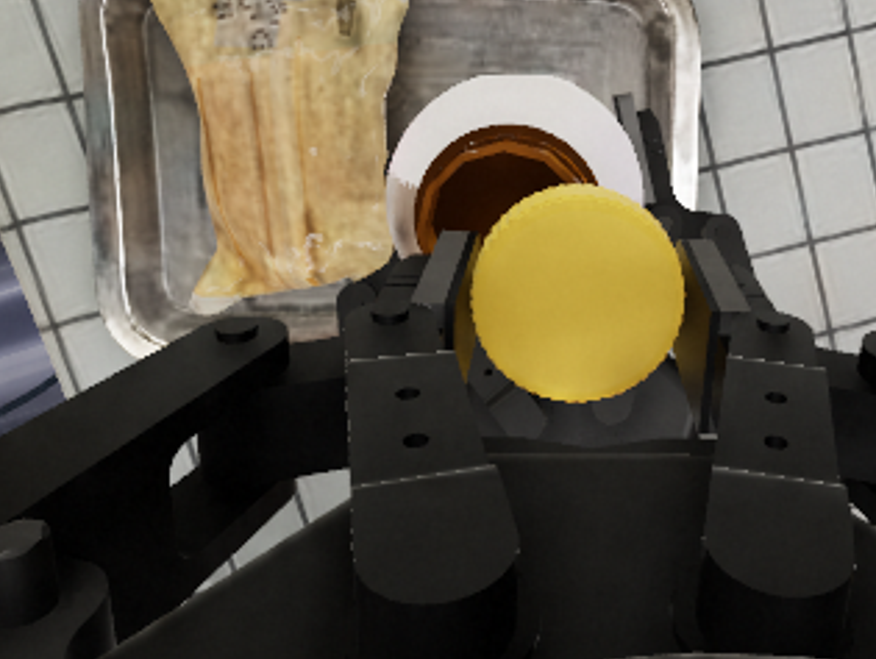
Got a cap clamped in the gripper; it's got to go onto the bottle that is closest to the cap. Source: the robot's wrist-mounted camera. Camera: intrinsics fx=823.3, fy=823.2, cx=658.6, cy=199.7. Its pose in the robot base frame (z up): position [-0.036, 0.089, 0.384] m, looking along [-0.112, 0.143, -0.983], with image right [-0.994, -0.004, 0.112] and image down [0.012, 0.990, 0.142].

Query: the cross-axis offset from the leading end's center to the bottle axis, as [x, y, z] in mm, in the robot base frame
[14.1, -10.0, 0.0]
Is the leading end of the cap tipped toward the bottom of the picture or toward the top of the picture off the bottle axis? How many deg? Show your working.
Leading end at (578, 284)
10 mm back along its center line: (579, 297)
If it were straight, that would be at (579, 297)
The difference has a component of 0.2 px toward the top of the picture
At about 5.31 px/mm, that's 0.2 / 5.31 = 0.0 mm
Its rear end leans asin(0.0 / 10) = 0° that way
Final answer: 0°
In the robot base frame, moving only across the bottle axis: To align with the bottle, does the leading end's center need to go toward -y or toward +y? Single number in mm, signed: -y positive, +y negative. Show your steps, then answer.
Move to the right ≈ -14.1 mm, along [-1.00, 0.00, 0.00]
Move toward the bottom of the picture ≈ -10.1 mm, along [0.00, 1.00, 0.00]
y: -14.1 × 0.0 + -10.1 × 1.0 = -10.1 mm
Final answer: 10.1
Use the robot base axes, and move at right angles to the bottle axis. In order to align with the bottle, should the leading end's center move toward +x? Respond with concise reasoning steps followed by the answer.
Move to the right ≈ -14.1 mm, along [-1.00, 0.00, 0.00]
Move toward the bottom of the picture ≈ -10.1 mm, along [0.00, 1.00, 0.00]
x: -14.1 × -1.0 + -10.1 × 0.0 = 14.1 mm
Final answer: yes
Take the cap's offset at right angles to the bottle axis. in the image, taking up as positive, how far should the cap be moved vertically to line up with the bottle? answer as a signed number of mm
+10.1 mm
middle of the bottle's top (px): (505, 230)
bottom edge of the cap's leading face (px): (579, 381)
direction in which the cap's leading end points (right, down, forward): [-0.12, -0.14, 0.98]
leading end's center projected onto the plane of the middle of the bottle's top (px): (577, 278)
